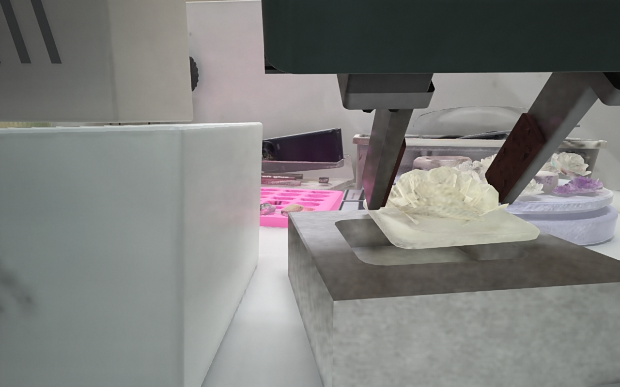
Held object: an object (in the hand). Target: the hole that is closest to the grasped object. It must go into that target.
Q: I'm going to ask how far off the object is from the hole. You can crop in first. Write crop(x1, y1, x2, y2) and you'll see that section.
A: crop(290, 50, 620, 380)
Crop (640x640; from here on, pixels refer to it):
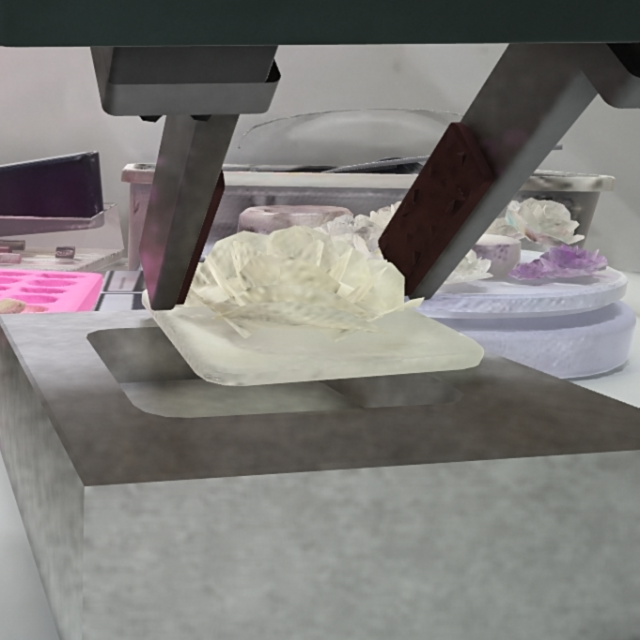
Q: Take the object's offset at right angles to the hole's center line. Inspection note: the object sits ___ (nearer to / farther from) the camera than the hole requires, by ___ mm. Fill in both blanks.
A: Farther from, 17.2 mm
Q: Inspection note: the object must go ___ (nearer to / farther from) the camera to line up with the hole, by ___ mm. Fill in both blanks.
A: Nearer to, 17.2 mm
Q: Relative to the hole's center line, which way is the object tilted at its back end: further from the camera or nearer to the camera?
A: nearer
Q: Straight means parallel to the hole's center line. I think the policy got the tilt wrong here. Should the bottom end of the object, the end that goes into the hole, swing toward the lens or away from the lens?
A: toward
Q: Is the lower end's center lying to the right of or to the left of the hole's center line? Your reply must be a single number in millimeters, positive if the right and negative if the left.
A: 8.7
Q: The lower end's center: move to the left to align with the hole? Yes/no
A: yes
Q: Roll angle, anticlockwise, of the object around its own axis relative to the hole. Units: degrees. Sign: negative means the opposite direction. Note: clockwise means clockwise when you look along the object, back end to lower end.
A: -1
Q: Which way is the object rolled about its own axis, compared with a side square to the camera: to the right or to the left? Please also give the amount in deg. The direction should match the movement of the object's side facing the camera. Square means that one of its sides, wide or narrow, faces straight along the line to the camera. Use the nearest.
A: right, 26 degrees
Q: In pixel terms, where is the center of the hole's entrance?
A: (245, 360)
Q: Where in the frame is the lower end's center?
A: (287, 328)
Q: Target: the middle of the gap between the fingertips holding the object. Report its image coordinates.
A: (283, 272)
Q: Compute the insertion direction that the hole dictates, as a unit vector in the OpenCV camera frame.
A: [-0.01, 0.98, 0.18]
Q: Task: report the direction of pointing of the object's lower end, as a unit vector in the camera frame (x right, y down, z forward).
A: [0.01, 0.96, 0.26]
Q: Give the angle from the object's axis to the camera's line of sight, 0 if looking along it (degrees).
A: 72 degrees
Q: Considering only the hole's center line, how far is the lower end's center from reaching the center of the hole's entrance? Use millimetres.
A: 3.7 mm
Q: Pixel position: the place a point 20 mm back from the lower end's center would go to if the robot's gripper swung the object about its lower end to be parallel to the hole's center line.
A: (292, 244)
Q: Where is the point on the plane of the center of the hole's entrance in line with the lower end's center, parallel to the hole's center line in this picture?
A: (286, 344)
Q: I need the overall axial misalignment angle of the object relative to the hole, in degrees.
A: 5 degrees
